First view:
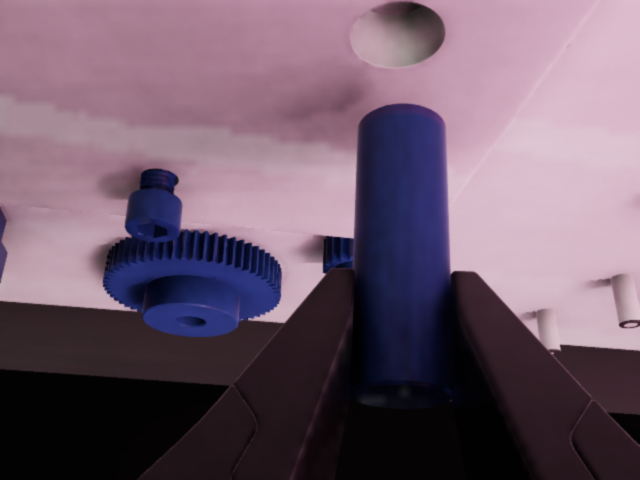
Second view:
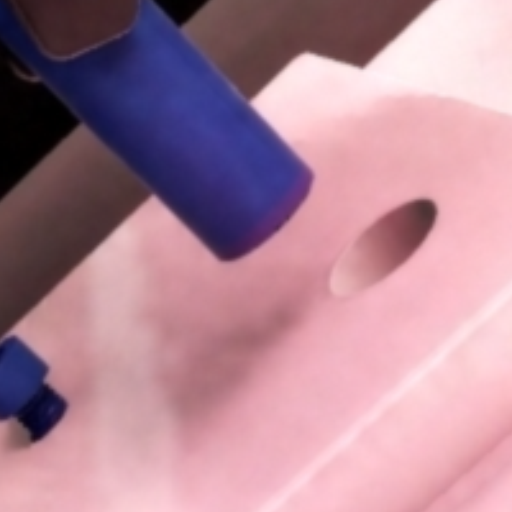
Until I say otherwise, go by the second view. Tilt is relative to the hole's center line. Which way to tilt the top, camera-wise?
Toward the camera.
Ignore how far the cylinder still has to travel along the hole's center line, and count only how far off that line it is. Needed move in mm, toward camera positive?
-3 mm
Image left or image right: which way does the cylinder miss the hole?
Image left
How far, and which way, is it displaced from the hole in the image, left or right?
8 mm left
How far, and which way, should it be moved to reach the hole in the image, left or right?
8 mm right
